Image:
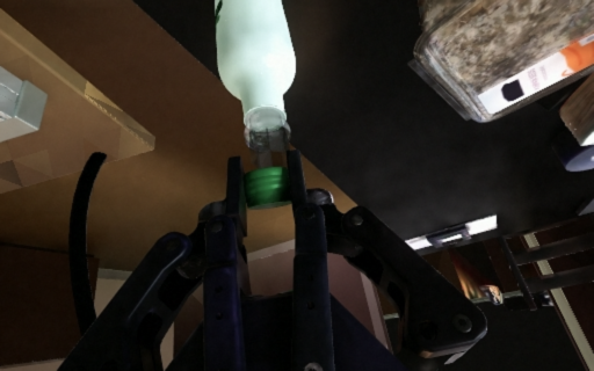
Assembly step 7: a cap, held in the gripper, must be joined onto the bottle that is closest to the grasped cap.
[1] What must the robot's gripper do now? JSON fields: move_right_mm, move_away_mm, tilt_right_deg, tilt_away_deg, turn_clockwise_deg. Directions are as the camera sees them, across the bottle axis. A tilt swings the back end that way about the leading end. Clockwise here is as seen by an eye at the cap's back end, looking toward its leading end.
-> {"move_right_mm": 3.0, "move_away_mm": -0.1, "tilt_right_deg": 0, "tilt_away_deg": -17, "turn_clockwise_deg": 0}
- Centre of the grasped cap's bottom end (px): (267, 172)
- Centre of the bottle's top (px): (271, 160)
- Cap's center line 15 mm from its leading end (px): (270, 201)
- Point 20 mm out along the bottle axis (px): (276, 194)
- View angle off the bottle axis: 59 degrees
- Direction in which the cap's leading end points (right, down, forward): [-0.15, -0.98, 0.16]
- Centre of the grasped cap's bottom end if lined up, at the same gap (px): (272, 171)
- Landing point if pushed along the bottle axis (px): (265, 161)
